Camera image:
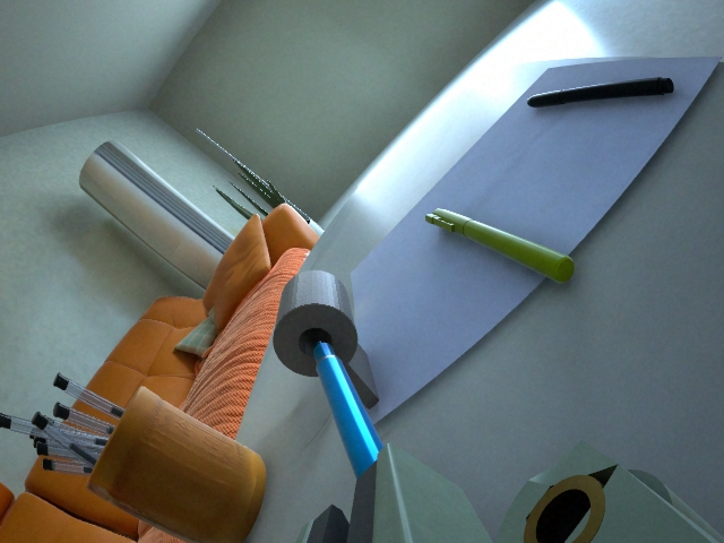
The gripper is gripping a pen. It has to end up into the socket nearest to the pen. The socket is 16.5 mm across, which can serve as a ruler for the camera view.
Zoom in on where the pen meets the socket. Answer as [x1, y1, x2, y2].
[260, 280, 380, 400]
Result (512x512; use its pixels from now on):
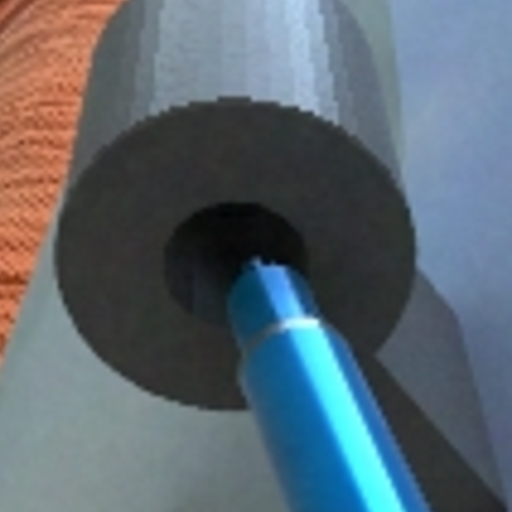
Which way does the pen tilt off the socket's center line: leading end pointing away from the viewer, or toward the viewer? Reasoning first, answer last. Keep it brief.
Leading end at (253, 264)
30 mm back along its center line: (310, 403)
If it were straight, that would be at (261, 423)
The difference has a component of 16.2 px toward the viewer
At about 8.55 px/mm, that's 16.2 / 8.55 = 1.9 mm
Its rear end leans asin(1.9 / 30) = 4° that way, so its leading end points away from the viewer
So: Away
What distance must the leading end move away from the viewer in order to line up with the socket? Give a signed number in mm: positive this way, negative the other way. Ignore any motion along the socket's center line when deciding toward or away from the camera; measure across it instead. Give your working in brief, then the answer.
Leading end at (253, 264), socket at (236, 267)
Gap along the axis ≈ 0.8 mm
Pushed straight in, it lands at (253, 261)
Its miss has a component of 5.6 px toward the viewer
Scale that way ≈ 7.72 px/mm
Offset = 5.6 / 7.72 = 0.7 mm
So: 0.7
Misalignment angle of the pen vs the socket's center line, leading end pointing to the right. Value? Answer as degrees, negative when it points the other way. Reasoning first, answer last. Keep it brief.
Leading end at (253, 264)
30 mm back along its center line: (310, 403)
If it were straight, that would be at (261, 423)
The difference has a component of 49.4 px to the right
At about 10.68 px/mm, that's 49.4 / 10.68 = 4.6 mm
Its rear end leans asin(4.6 / 30) = 9° that way, so its leading end points to the left
So: -9
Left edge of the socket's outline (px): (161, 268)
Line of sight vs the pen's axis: 28°
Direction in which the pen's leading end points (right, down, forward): [-0.28, -0.26, 0.92]
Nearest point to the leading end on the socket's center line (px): (236, 270)
